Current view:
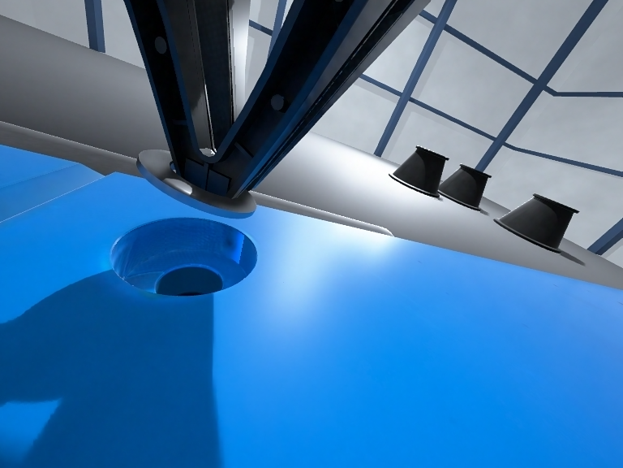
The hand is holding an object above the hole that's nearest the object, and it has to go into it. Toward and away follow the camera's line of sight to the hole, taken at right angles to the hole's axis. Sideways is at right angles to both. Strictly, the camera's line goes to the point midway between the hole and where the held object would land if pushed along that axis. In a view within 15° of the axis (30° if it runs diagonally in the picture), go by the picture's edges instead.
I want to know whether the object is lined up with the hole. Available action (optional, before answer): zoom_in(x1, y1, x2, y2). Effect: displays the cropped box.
zoom_in(50, 130, 300, 380)
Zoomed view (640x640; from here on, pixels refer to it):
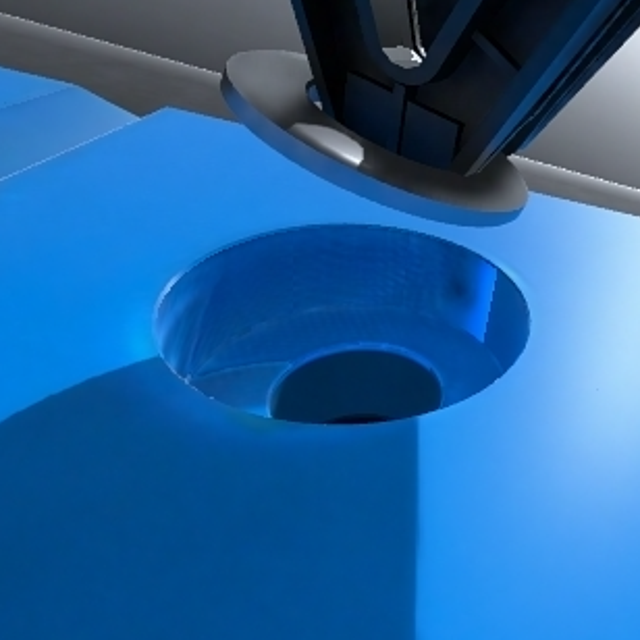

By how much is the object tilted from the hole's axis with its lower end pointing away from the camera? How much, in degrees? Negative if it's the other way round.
-2.1

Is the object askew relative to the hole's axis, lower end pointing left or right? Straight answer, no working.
left

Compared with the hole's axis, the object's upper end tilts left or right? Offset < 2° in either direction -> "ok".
right

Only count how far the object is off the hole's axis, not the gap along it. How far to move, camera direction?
1.7 mm away from the camera.

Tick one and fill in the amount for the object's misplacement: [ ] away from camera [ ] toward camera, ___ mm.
Toward camera, 1.7 mm

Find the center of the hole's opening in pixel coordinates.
(368,303)

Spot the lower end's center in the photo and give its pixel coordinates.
(391,148)

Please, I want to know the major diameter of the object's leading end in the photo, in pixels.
327 px

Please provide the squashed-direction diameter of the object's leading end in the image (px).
97 px

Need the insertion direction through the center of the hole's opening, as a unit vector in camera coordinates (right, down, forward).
[-0.30, 0.84, 0.46]

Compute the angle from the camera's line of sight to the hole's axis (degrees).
53.9°
